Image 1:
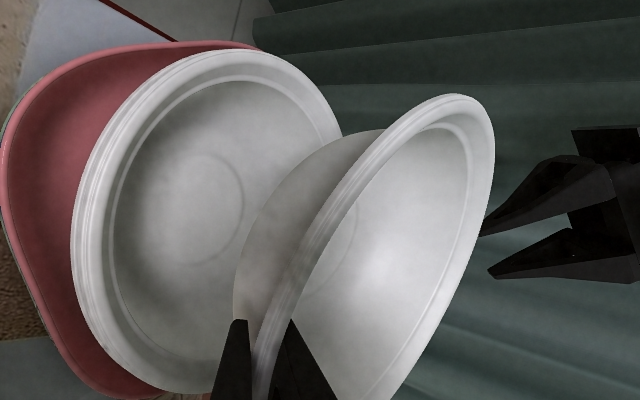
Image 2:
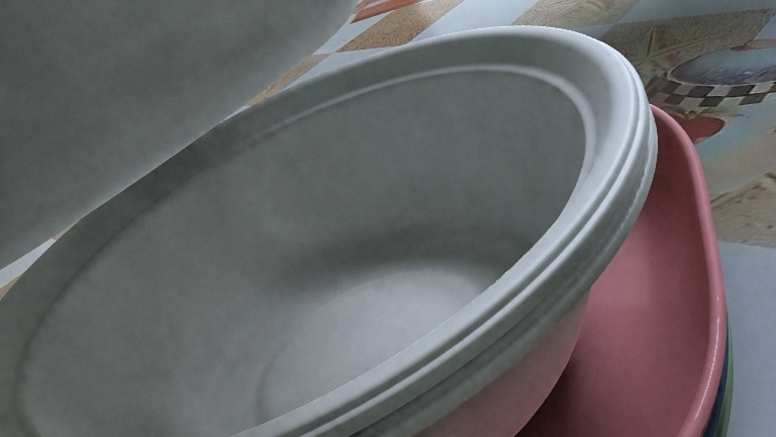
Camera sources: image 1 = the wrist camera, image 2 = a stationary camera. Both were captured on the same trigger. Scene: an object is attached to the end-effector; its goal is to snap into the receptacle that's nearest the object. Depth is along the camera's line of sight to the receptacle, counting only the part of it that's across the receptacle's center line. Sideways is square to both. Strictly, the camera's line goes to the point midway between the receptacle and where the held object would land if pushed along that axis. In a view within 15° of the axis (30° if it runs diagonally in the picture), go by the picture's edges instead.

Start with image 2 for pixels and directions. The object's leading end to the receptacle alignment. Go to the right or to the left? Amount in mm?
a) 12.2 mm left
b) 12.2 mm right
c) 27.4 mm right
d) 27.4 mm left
b
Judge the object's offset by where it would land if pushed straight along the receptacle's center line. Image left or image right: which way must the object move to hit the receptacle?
Image right
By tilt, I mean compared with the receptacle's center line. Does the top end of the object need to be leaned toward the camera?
Yes
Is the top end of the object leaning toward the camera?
No
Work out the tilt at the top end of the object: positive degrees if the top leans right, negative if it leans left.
-6°
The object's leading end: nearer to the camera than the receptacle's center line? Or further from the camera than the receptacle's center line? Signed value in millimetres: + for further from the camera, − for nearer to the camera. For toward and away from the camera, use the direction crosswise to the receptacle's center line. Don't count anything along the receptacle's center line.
-2.5
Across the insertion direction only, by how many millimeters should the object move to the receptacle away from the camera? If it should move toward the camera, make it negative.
+2.5 mm
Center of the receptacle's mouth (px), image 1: [263, 225]
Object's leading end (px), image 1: [314, 242]
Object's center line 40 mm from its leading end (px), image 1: [396, 290]
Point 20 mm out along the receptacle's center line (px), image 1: [300, 234]
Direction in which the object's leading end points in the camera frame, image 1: [-0.74, -0.36, 0.56]
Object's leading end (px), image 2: [173, 147]
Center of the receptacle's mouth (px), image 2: [279, 192]
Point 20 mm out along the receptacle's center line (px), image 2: [227, 102]
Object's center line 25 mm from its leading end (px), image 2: [80, 25]
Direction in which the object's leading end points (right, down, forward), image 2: [0.55, 0.79, 0.27]
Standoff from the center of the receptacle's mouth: 18.4 mm
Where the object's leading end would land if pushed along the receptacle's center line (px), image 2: [225, 229]
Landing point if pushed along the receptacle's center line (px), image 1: [281, 233]
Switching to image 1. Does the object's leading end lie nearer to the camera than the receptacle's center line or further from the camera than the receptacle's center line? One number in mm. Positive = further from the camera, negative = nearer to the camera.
12.4
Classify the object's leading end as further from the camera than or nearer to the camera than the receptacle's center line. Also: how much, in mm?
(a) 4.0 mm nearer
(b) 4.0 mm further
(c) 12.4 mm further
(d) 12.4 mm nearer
c
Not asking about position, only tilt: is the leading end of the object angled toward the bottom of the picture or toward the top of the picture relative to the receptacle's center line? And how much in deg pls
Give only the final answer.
Up, 13°
